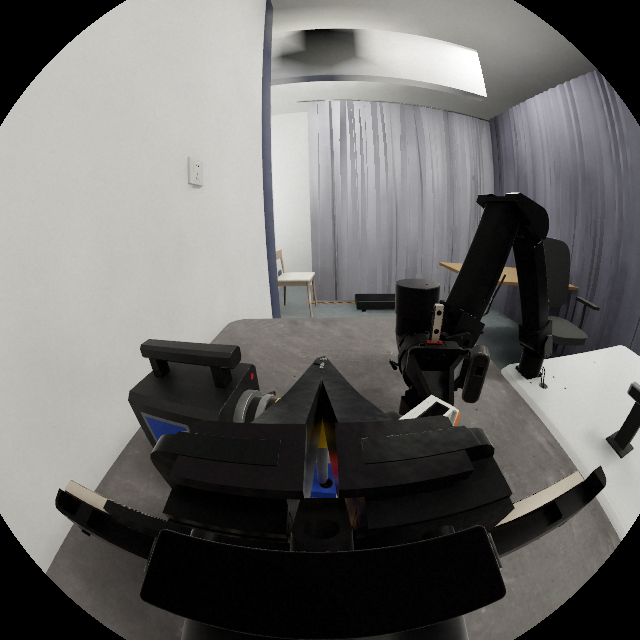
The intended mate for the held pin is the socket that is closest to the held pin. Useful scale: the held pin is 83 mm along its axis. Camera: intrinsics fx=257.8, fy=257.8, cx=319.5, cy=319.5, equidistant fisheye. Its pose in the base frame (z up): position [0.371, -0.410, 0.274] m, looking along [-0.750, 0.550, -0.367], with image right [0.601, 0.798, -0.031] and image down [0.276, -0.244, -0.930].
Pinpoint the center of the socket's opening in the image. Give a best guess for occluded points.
(326, 483)
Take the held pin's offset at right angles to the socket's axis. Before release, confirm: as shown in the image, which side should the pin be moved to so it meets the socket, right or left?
Right
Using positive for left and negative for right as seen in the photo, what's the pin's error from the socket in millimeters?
+2.4 mm
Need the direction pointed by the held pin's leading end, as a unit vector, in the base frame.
[-0.06, 0.03, -1.00]
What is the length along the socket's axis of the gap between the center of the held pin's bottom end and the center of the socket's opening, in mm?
1.0 mm
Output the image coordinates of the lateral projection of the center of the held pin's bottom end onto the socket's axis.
(326, 482)
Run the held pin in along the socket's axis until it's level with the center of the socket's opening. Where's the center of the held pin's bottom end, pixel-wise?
(322, 482)
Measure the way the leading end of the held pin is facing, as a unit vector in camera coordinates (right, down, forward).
[0.02, 0.90, 0.43]
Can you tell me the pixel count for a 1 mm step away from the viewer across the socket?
1.2
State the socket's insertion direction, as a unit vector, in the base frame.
[0.00, 0.00, -1.00]
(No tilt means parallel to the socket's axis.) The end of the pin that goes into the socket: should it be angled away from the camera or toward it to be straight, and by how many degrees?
Toward the camera, 3.8°
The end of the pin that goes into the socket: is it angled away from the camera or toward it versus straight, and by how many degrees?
Away from the camera, 3.8°
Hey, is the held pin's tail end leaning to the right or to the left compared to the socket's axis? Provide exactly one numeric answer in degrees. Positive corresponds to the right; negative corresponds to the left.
0.8
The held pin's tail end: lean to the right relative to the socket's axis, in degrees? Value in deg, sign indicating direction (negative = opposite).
0.8
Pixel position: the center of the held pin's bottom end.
(322, 481)
